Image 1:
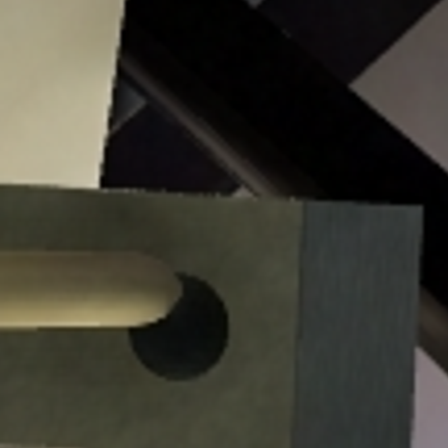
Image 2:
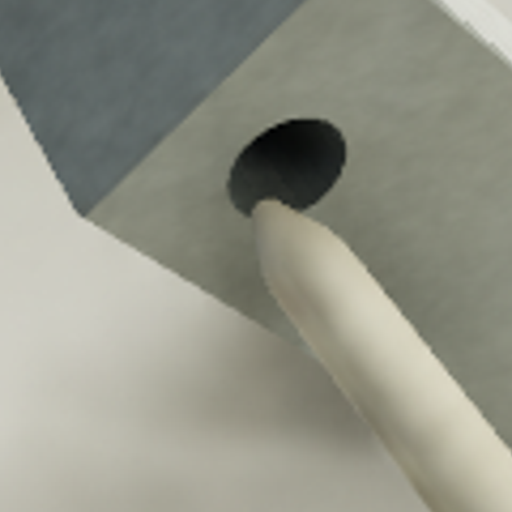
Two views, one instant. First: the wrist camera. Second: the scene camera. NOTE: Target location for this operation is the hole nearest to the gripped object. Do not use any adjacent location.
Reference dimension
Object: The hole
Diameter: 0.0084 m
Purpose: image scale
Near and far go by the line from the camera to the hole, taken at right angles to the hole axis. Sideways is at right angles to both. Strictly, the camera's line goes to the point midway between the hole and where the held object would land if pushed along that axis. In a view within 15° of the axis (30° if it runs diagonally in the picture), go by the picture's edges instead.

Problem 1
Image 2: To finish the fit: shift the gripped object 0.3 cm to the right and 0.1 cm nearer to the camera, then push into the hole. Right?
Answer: Not yet. Swing the gripped object's back end 2 deg to the left and 7 deg nearer to the camera, pivoting on its leading end. Then make that move, and push it straight in.

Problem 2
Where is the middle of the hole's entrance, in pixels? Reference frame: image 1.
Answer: (178, 327)

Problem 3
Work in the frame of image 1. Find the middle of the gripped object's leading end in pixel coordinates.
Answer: (171, 289)

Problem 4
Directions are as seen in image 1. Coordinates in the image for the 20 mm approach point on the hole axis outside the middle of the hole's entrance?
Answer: (87, 330)

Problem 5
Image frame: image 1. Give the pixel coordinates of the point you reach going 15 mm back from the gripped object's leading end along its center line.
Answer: (79, 288)

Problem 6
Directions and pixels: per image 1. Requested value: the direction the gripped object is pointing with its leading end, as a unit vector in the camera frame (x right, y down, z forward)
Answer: [0.59, 0.07, 0.80]

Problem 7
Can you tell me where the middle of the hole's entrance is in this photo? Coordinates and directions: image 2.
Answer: (287, 169)

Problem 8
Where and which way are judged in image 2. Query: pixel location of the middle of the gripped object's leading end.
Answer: (264, 209)

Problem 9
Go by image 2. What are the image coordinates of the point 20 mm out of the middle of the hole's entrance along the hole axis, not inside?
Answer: (447, 390)

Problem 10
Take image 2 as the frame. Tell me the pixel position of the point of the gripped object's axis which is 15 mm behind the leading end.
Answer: (394, 382)

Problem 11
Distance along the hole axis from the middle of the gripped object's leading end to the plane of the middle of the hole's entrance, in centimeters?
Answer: 0.1 cm

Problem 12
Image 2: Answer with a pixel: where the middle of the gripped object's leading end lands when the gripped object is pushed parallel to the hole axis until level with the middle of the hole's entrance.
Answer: (259, 203)

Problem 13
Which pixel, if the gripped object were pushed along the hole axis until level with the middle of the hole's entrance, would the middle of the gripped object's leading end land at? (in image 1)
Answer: (174, 289)
